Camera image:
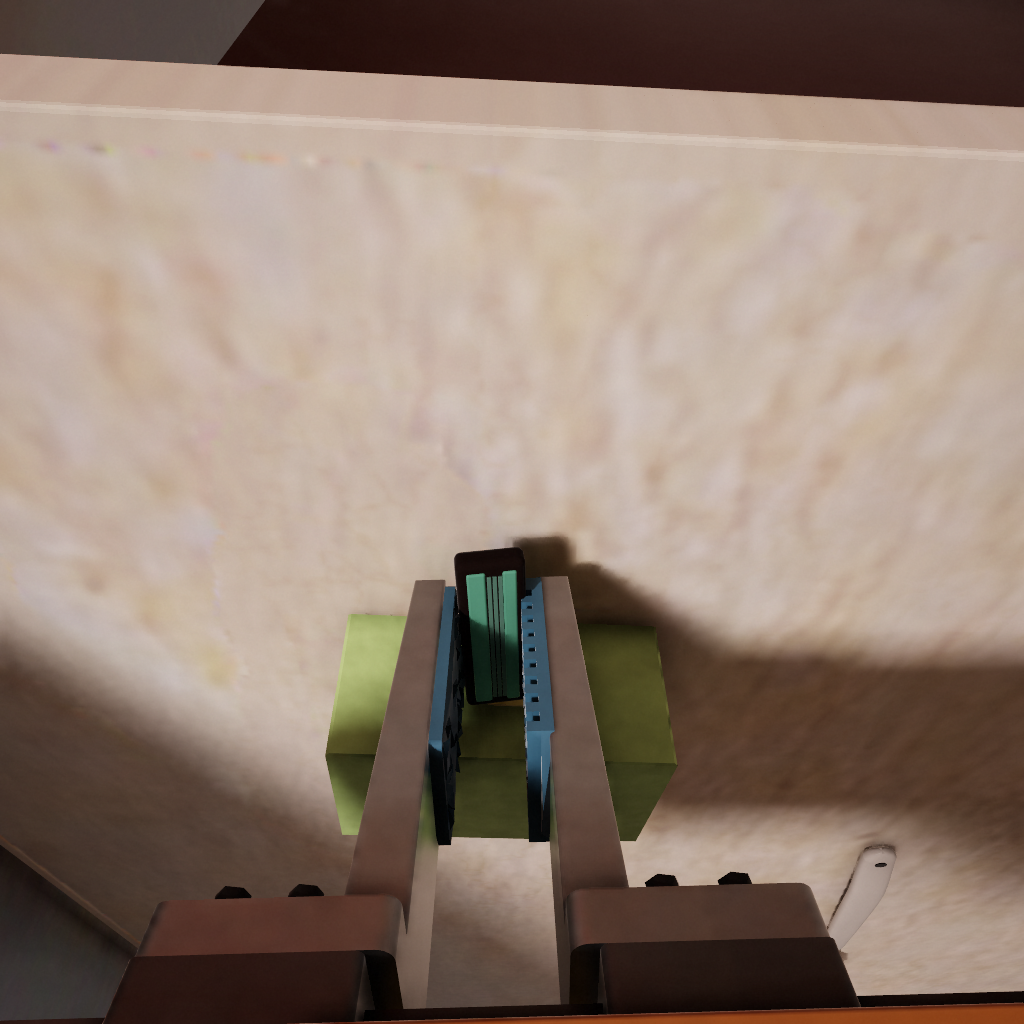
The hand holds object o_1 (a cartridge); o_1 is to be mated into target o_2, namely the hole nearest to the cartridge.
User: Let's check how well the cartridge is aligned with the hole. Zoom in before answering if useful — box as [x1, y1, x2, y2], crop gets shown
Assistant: [390, 500, 610, 720]
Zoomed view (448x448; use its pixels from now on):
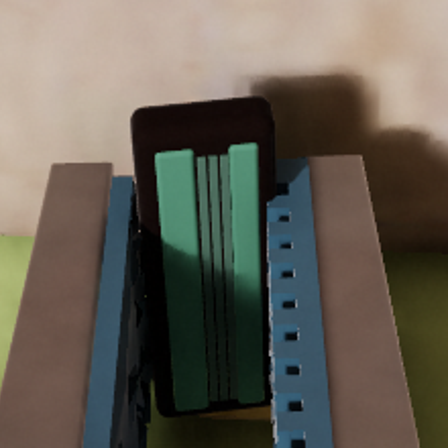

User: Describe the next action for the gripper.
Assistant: Tilt the cartridge's back end 7° to the right and 7° toward the viewer, pivoting on its leading end. Twist it 6° clockwise, as seen from its back end. Move the cartridge 3.4 mm to the right and 3.4 mm away from the viewer. Then push it straight in.

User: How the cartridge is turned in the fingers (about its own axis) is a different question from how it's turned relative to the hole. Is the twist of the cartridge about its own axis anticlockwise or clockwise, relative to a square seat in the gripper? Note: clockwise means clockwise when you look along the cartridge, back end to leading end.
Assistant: anticlockwise

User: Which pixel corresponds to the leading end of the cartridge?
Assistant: [216, 398]

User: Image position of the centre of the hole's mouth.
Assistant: [250, 391]

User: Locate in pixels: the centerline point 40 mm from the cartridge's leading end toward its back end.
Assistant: [201, 112]

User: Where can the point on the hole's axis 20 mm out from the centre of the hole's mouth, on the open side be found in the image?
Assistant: [268, 287]

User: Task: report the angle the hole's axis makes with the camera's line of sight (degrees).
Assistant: 30°

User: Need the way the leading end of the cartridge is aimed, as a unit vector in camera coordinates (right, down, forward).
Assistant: [0.02, 0.77, 0.64]

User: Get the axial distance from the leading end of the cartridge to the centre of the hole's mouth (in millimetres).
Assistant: 3.4 mm

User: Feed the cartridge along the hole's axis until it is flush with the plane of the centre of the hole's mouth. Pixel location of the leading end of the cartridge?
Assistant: [214, 415]
